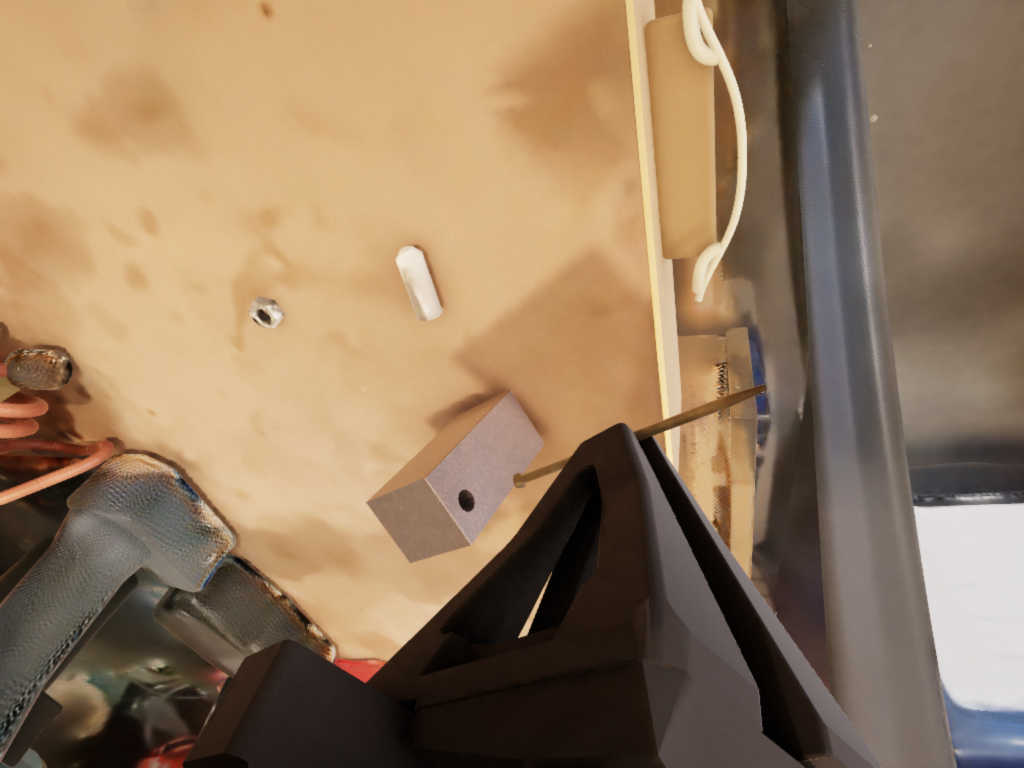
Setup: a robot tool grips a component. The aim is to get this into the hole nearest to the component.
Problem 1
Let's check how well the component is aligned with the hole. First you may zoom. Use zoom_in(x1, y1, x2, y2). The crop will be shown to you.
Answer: zoom_in(440, 400, 620, 580)
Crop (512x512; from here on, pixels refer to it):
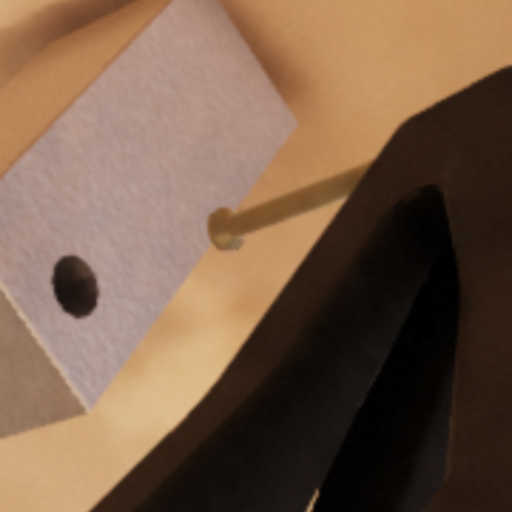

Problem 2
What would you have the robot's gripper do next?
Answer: Tilt the component's tail end 8° away from the viewer, pivoting on its leading end. Then slide it straight in.

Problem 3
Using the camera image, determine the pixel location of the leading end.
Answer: x=220, y=232

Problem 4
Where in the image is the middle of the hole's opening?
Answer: x=75, y=286

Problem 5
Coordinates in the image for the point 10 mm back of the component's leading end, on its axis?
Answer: x=285, y=207

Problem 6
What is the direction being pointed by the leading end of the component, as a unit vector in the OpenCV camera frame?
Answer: [-0.64, 0.36, 0.68]

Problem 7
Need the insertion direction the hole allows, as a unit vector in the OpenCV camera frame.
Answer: [-0.73, 0.37, 0.57]

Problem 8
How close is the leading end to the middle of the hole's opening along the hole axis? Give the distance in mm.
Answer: 22 mm

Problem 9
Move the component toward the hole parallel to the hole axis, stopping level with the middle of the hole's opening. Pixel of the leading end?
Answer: x=76, y=284

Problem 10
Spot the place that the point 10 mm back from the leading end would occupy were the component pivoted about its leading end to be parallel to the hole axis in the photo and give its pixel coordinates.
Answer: x=293, y=205
